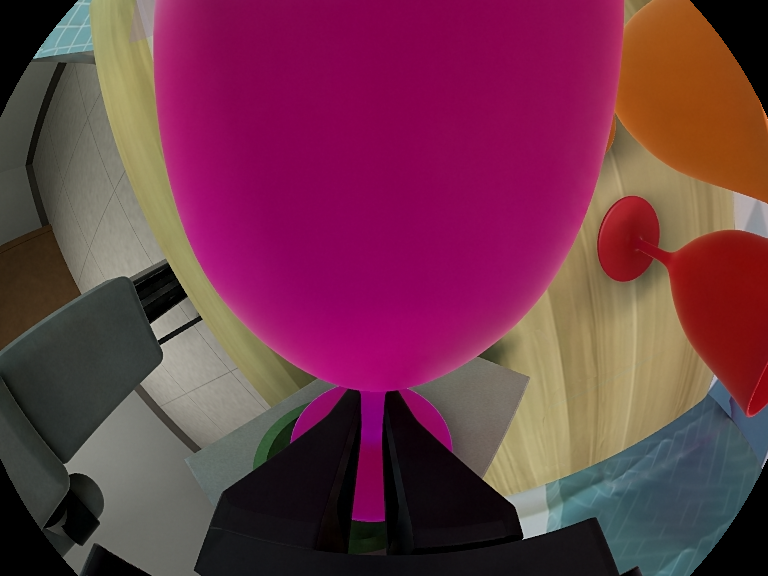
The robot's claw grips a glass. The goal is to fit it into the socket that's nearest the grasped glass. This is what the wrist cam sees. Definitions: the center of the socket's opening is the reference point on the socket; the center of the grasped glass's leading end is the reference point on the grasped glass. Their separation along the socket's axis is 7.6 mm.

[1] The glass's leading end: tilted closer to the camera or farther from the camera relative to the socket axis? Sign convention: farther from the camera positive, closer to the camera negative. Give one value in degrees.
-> 10
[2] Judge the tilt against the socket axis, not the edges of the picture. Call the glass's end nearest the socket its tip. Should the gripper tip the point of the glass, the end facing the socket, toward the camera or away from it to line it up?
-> Toward the camera
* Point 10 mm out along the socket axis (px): (347, 451)
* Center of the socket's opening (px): (348, 462)
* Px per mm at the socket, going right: 2.1
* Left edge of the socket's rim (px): (266, 457)
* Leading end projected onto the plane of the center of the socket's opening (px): (371, 453)
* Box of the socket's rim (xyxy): [265, 403, 433, 539]
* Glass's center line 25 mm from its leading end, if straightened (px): (372, 411)
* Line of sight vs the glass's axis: 25°
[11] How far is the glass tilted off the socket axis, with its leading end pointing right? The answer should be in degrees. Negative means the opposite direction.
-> 1
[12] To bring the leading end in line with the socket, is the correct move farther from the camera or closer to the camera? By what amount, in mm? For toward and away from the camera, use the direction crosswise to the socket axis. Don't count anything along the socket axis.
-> 5.3 mm closer
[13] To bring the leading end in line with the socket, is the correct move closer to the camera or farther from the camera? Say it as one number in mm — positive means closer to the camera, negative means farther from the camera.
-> 5.3
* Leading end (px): (371, 444)
